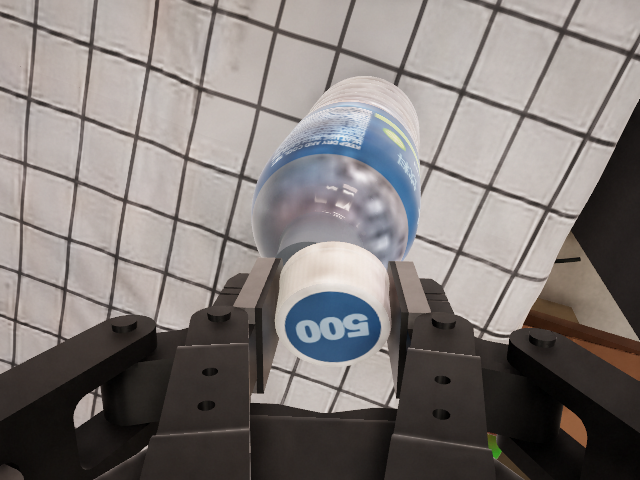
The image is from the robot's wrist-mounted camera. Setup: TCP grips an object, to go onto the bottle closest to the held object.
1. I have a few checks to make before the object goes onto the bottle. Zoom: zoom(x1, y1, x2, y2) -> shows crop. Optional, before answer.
zoom(180, 180, 410, 410)
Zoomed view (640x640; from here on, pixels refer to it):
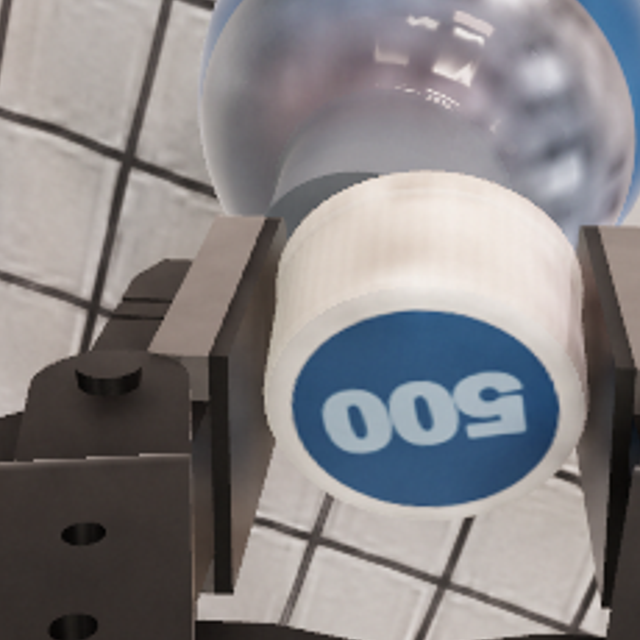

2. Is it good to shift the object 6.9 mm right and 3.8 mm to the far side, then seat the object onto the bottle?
Not yet. That move goes the wrong way. Tilt the object's tail end 9° left and 8° to the near side, pivoting on its leading end. Move the object 6.9 mm left and 3.8 mm to the far side. Then slide it straight on.
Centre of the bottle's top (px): (364, 278)
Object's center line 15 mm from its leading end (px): (425, 397)
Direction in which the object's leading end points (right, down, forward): [0.04, -0.56, 0.82]
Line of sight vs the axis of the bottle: 30°
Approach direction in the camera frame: [0.16, -0.41, 0.90]
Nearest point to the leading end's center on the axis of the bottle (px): (354, 306)
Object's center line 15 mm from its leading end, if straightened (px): (407, 375)
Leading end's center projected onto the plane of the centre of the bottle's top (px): (436, 268)
